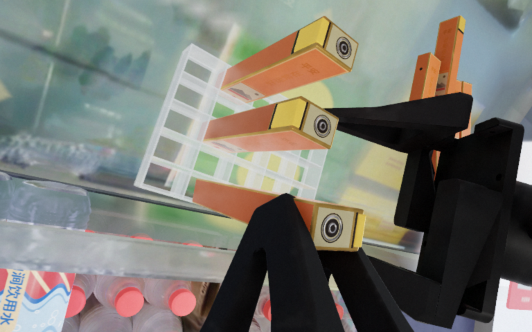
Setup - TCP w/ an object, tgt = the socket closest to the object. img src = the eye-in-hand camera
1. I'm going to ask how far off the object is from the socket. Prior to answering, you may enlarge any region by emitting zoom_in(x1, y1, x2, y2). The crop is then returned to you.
zoom_in(150, 140, 260, 250)
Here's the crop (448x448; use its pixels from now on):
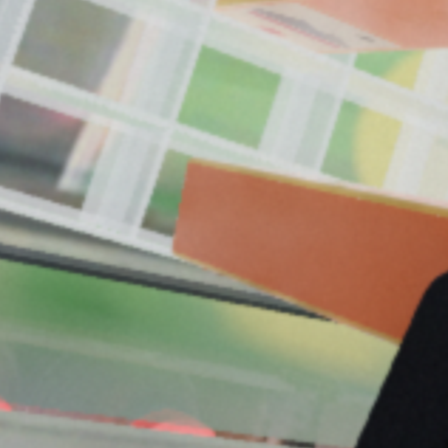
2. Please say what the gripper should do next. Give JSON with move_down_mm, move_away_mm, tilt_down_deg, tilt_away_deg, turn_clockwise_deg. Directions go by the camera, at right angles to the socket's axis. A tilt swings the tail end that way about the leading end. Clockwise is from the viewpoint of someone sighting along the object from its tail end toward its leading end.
{"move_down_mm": -0.3, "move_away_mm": -0.2, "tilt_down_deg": -1, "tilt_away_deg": 0, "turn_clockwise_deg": 9}
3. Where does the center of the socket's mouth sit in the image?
[227, 207]
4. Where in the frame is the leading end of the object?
[250, 215]
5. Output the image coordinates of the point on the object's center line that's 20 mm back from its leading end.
[328, 237]
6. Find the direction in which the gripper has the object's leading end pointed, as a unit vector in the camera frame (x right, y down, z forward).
[-0.53, -0.04, 0.84]
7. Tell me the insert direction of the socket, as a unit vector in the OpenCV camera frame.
[-0.54, -0.02, 0.84]
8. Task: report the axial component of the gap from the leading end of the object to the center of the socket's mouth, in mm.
6.7 mm
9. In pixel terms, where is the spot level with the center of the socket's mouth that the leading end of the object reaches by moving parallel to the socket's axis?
[228, 210]
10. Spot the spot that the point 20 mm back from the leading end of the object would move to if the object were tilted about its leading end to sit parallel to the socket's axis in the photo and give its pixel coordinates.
[329, 233]
